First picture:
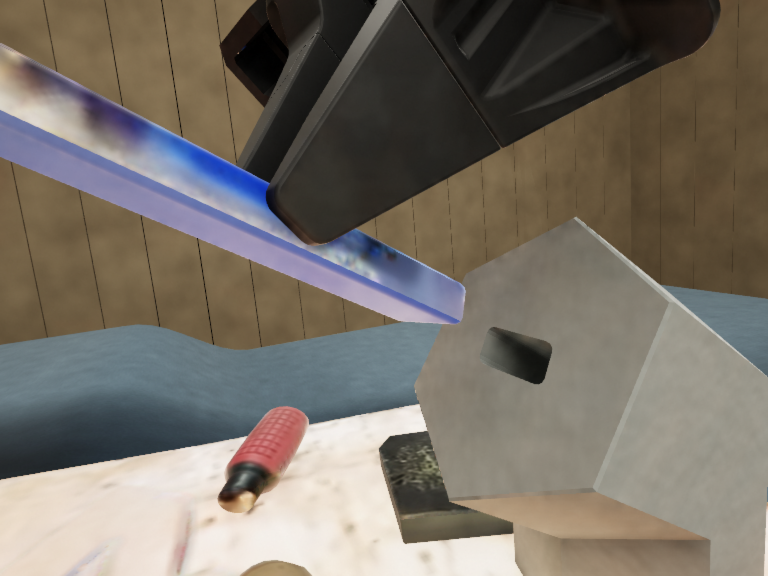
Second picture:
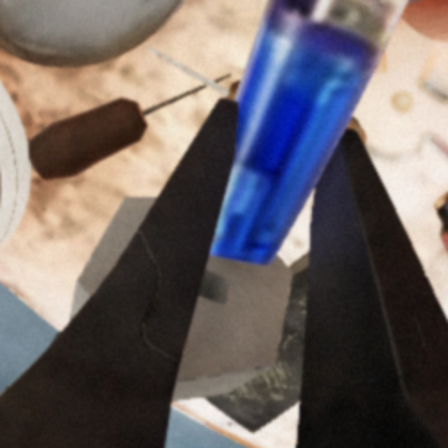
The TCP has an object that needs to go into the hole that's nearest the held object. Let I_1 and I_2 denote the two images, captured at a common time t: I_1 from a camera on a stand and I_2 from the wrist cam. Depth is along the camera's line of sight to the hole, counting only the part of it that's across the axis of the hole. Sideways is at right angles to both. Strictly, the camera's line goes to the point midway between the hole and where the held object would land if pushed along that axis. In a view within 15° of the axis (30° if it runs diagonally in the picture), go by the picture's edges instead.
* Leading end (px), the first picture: [433, 305]
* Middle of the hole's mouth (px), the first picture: [513, 353]
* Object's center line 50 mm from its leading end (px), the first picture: [209, 202]
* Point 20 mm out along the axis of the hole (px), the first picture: [449, 317]
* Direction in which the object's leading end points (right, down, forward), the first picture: [0.76, 0.34, 0.56]
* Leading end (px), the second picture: [230, 250]
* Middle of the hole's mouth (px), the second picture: [195, 279]
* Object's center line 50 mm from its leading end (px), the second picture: [297, 94]
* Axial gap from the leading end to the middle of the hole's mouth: 23 mm
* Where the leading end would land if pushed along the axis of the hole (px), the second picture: [203, 285]
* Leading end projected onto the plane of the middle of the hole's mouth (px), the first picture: [505, 346]
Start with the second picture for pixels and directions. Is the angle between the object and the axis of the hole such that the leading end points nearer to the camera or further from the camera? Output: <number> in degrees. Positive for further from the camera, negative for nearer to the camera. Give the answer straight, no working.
-3
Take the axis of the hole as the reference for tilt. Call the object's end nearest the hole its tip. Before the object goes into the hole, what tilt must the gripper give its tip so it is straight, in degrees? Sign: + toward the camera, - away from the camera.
-3°
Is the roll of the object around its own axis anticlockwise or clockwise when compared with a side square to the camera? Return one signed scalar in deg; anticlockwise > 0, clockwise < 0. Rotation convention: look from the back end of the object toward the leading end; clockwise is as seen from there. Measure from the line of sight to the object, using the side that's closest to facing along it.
16
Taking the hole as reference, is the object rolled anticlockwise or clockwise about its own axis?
Anticlockwise
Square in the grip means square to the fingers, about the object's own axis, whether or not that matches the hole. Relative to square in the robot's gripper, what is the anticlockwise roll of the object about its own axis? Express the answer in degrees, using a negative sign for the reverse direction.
-1
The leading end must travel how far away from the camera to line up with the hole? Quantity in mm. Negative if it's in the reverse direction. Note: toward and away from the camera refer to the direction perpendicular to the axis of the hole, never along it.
0
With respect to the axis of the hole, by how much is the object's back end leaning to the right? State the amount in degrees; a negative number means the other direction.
-8
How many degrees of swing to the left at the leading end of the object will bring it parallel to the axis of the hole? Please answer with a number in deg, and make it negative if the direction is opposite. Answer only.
8
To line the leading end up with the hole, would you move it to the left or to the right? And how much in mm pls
Left, 3 mm
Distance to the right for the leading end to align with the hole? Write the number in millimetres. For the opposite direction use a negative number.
-3
